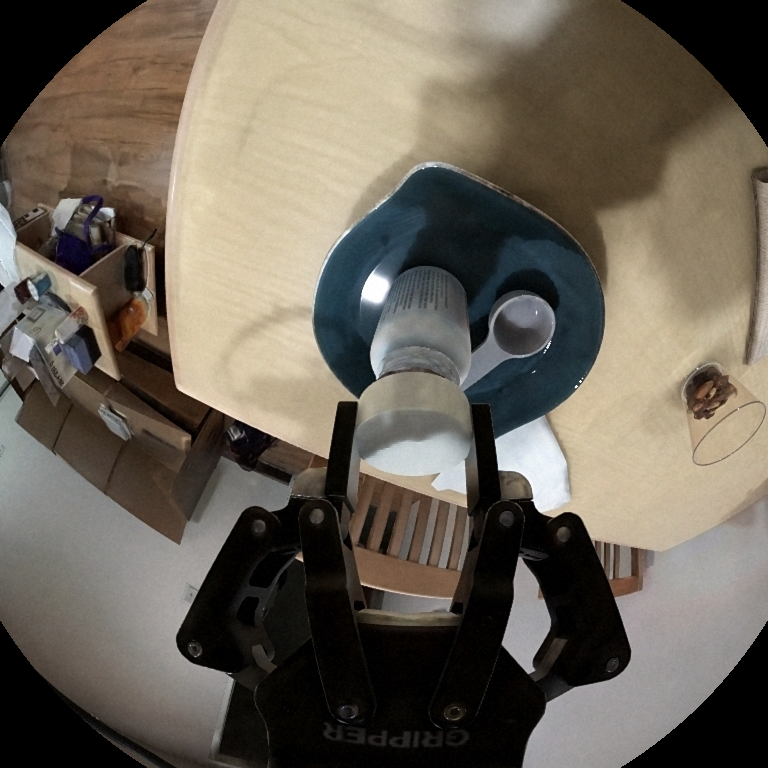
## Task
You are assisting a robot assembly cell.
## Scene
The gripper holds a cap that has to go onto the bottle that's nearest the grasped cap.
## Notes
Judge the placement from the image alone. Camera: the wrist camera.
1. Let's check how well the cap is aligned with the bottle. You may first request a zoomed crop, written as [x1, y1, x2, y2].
[310, 300, 510, 500]
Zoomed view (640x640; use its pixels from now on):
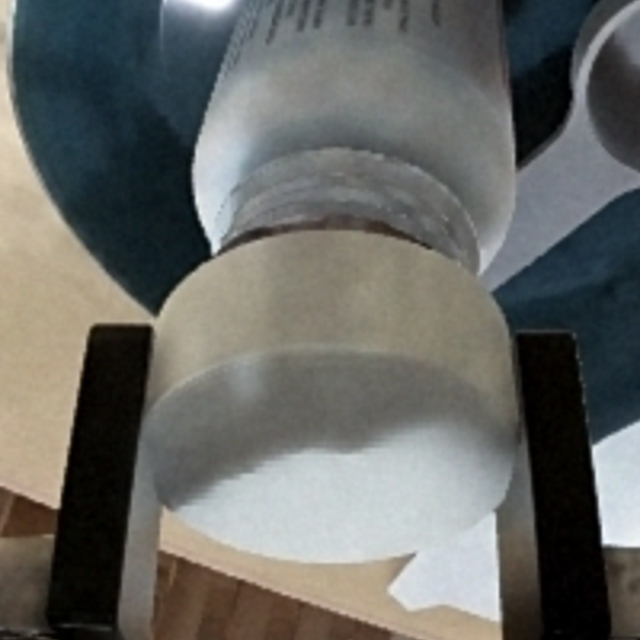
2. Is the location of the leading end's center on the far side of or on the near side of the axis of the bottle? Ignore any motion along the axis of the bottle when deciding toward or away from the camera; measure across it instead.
Near side
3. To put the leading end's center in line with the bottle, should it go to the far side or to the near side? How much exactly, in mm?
Far side, 6 mm
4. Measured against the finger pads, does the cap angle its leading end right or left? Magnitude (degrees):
0 deg
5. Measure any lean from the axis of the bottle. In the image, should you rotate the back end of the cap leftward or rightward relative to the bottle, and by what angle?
Leftward, 6°
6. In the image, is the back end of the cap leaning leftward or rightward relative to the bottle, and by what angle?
Rightward, 6°
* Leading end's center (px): (331, 360)
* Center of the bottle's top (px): (338, 316)
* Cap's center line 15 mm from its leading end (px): (329, 461)
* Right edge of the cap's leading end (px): (505, 370)
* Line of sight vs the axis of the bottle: 48 deg
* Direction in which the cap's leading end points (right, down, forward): [0.07, -0.70, 0.71]
